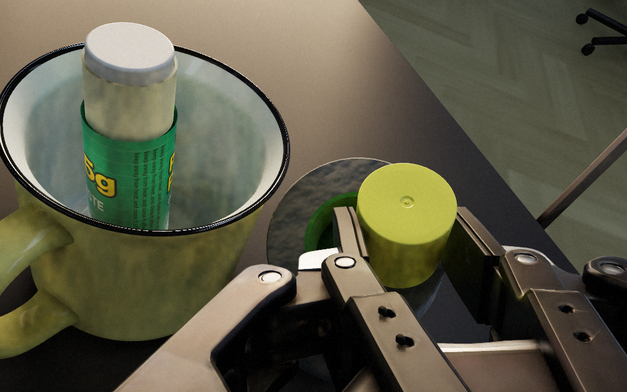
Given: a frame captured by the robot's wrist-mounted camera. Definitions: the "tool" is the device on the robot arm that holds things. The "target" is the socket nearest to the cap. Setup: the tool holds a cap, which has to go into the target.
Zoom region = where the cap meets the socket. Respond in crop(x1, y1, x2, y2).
crop(240, 82, 550, 392)
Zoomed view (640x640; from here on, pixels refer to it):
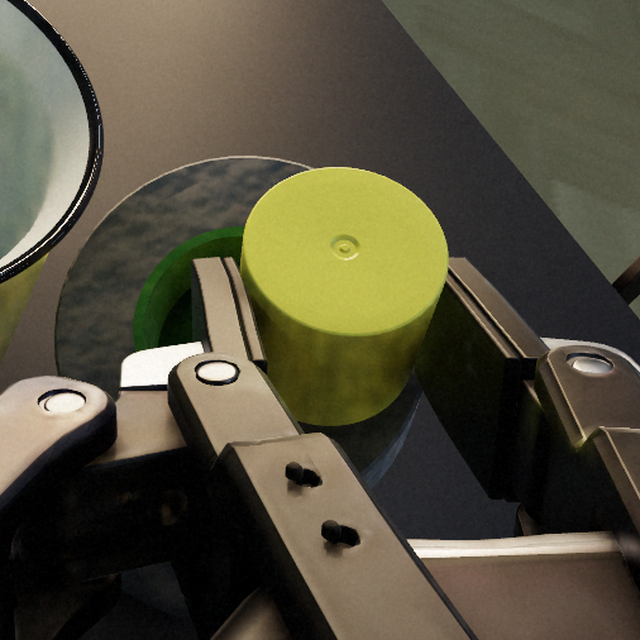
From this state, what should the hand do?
Swing the cap's rear end 9 degrees left and 12 degrees to the near side, pivoting on its leading end. Shift the cap 13.9 mm left and 6.7 mm to the far side. Then push it straight in.
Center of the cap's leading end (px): (322, 343)
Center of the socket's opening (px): (237, 325)
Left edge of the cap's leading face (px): (232, 348)
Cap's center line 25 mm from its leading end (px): (341, 262)
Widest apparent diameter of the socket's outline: 192 px
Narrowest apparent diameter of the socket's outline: 183 px
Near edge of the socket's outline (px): (249, 419)
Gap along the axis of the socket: 5.2 mm
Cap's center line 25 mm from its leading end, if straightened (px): (321, 296)
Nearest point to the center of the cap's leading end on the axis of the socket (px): (235, 316)
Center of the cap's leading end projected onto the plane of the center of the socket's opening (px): (322, 351)
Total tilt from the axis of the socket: 15 degrees
